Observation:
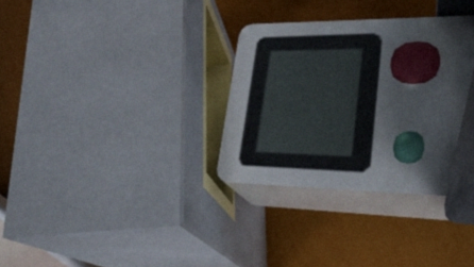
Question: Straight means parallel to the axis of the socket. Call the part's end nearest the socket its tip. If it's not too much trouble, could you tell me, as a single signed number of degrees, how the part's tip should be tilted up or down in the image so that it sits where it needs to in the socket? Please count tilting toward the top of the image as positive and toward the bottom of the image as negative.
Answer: -7°
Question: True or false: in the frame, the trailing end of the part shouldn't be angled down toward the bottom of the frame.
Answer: True
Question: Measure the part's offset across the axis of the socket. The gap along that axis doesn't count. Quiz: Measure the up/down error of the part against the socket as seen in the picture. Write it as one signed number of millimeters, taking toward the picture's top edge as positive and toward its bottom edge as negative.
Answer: -3 mm
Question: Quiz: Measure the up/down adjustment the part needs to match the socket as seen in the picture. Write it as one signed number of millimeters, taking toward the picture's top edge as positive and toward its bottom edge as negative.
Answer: +3 mm
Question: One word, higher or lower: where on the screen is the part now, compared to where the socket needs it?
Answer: lower
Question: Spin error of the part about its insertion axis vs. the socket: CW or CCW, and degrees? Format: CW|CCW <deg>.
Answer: CCW 2
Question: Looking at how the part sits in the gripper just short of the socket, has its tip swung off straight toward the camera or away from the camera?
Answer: Its tip has swung 10° away from the camera.
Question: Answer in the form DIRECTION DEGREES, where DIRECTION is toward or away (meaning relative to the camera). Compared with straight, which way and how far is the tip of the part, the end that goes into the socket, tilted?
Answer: away 10
